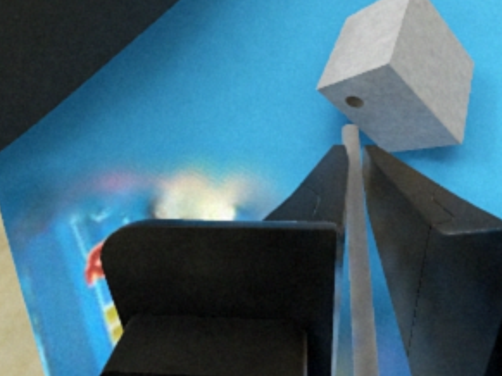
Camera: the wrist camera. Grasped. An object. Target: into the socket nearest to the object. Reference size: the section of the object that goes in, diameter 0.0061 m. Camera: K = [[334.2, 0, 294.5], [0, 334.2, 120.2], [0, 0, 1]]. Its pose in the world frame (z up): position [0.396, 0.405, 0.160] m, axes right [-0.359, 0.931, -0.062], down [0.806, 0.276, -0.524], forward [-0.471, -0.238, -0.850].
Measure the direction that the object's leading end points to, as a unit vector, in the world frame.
[-0.94, -0.33, -0.06]
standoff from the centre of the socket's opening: 8.9 mm
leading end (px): (349, 127)
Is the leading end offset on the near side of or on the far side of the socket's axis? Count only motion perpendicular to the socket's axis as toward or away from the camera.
far side
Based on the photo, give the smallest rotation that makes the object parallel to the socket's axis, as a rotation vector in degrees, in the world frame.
[0, 3, -19]
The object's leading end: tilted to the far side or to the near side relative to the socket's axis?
far side
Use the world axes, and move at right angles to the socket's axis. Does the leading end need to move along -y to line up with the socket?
yes
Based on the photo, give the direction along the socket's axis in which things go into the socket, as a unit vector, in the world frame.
[-1.00, 0.00, 0.00]
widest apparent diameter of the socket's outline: 19 px
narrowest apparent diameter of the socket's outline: 11 px
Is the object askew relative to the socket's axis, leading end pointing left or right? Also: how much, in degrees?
left, 19°
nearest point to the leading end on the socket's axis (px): (347, 121)
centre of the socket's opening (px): (354, 102)
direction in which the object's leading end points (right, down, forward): [0.03, -0.82, 0.57]
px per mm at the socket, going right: 2.7
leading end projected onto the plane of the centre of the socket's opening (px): (356, 108)
